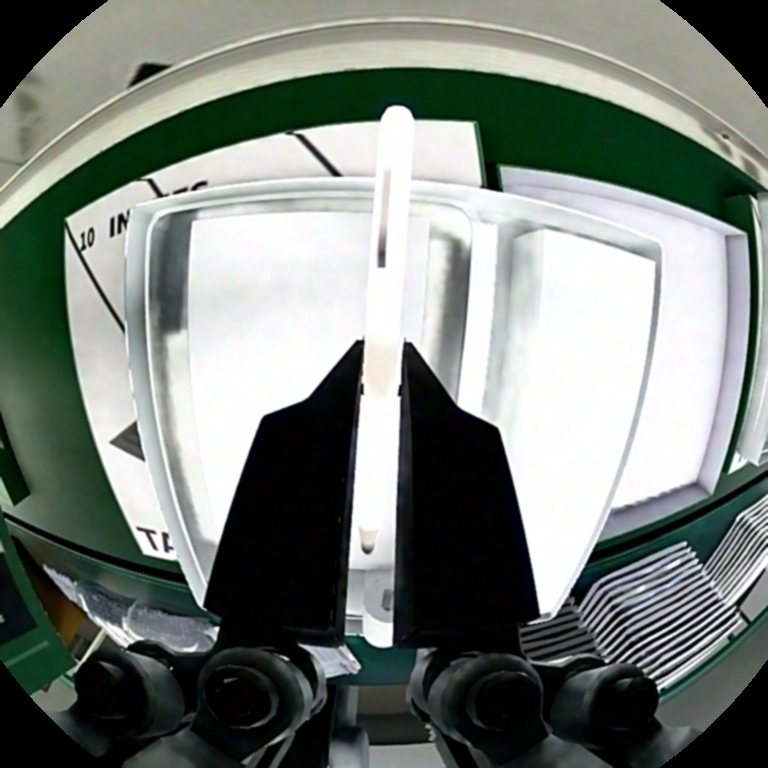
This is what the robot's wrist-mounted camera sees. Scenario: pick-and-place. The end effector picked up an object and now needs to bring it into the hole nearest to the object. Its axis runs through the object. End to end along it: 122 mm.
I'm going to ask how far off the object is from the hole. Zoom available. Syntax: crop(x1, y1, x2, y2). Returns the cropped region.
crop(270, 450, 460, 640)
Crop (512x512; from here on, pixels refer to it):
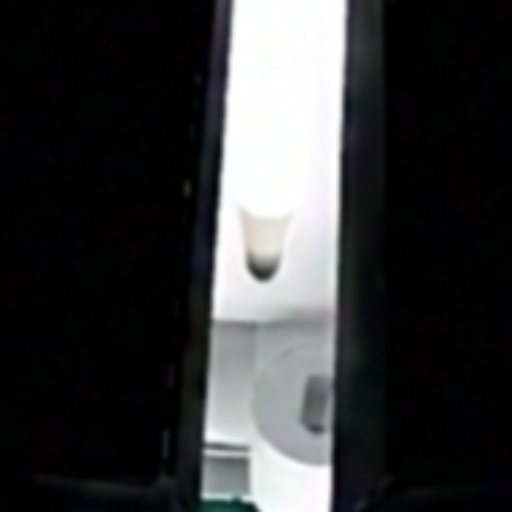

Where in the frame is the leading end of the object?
(262, 273)

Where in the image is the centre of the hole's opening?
(322, 403)

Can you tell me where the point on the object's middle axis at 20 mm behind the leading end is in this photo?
(270, 149)

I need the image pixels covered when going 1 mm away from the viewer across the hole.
6.4

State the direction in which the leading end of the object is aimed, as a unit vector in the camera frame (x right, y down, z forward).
[-0.07, 0.95, 0.32]

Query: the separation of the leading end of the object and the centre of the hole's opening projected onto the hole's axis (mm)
25.1

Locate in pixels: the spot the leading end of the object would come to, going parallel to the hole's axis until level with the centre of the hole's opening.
(260, 351)

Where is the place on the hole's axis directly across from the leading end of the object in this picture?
(337, 334)

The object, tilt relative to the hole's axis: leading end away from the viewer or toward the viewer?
Toward

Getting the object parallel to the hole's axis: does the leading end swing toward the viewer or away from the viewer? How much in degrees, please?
15 degrees away

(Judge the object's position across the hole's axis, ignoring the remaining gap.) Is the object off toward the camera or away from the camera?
away from the camera

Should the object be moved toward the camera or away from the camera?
toward the camera
